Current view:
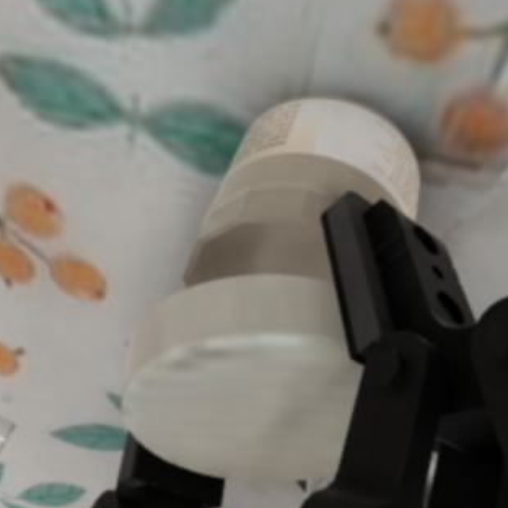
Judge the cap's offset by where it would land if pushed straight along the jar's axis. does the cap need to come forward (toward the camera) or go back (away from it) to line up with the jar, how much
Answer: back, 1.9 mm
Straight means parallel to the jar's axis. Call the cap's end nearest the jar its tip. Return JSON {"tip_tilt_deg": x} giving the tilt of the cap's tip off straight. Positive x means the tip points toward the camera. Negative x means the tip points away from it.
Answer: {"tip_tilt_deg": 4}
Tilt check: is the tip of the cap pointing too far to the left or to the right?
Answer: left
